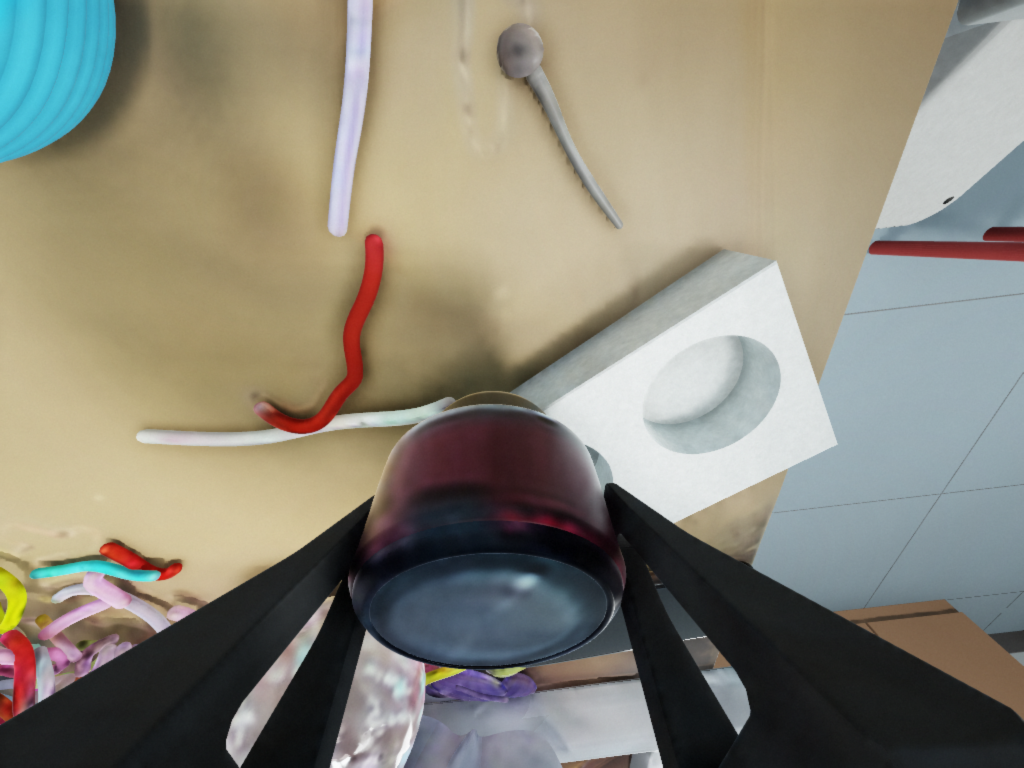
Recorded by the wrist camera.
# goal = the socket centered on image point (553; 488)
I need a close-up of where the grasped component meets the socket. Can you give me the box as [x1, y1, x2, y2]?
[210, 170, 710, 670]
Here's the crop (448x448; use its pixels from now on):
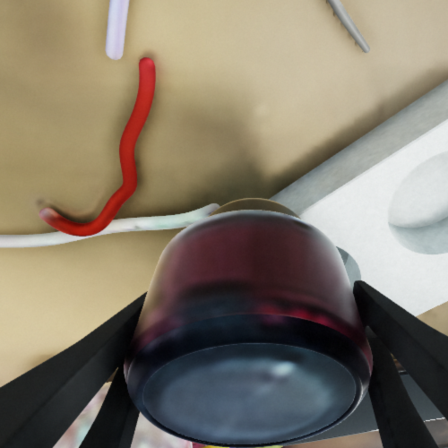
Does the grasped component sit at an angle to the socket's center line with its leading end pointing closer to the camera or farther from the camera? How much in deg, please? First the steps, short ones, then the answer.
If it were straight, the grasped component would be seen about 37° from end-on
It's seen about 41° from end-on
Its rear end leans 41 - 37 = 4° farther from the camera, so its leading end points closer to the camera
Answer: closer, 4°
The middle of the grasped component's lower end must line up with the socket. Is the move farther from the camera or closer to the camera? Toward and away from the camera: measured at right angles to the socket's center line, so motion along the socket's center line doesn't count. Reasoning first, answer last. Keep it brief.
Leading end at x=254, y=239, socket at x=307, y=285
Gap along the axis ≈ 3.8 mm
Pushed straight in, it lands at x=254, y=234
Its miss has a component of 56.8 px closer to the camera
Scale that way ≈ 1.61 px/mm
Offset = 56.8 / 1.61 = 35.3 mm
Answer: farther
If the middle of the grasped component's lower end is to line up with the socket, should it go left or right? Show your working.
Leading end at x=254, y=239, socket at x=307, y=285
Gap along the axis ≈ 3.8 mm
Pushed straight in, it lands at x=254, y=234
Its miss has a component of 46.4 px left
Scale that way ≈ 2.08 px/mm
Offset = 46.4 / 2.08 = 22.3 mm
Answer: right
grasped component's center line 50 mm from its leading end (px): x=254, y=348
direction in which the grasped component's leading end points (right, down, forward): [-0.04, -0.54, 0.84]
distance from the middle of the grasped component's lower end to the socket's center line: 41.8 mm
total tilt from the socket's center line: 4°
